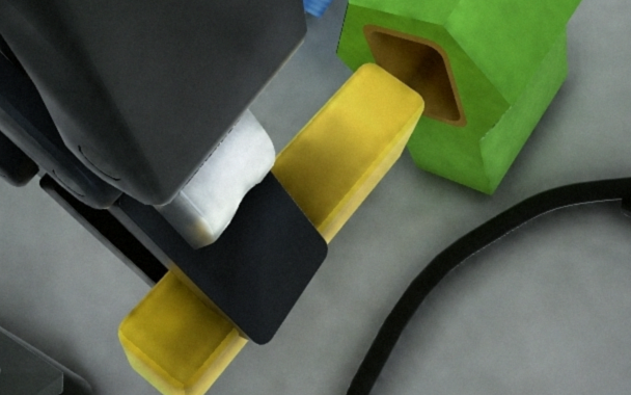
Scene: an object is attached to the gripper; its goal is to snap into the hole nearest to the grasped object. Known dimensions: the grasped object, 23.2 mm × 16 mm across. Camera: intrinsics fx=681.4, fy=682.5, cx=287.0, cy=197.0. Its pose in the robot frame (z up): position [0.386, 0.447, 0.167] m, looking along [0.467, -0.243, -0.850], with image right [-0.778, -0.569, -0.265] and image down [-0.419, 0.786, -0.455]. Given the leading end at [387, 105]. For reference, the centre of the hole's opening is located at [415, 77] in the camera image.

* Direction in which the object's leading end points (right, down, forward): [0.61, -0.68, 0.41]
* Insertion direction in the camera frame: [0.57, -0.79, 0.24]
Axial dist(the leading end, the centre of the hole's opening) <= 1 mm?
No
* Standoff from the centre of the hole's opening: 9.3 mm
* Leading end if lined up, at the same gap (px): [393, 110]
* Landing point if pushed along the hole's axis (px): [410, 73]
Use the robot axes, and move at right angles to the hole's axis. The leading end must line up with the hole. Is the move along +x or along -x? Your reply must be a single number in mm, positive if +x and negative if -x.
-1.4
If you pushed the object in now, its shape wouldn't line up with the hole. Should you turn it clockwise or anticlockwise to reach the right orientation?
Turn it anticlockwise.
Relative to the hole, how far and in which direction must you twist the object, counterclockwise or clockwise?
Twist it 27° counterclockwise.
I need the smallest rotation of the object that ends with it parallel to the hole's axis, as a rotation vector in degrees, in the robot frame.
[-12, 0, 0]
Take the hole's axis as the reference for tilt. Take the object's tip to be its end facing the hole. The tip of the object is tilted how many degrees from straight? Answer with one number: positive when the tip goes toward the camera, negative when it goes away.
-11°
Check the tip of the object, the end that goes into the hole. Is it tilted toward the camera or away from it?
Away from it
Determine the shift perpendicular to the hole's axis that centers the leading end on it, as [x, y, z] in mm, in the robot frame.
[-1.4, 0.0, -0.7]
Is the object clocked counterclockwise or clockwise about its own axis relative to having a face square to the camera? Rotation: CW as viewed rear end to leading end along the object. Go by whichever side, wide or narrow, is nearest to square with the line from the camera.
Counterclockwise
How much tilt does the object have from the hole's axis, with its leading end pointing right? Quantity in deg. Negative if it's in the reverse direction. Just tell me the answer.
5
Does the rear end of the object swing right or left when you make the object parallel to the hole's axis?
Right
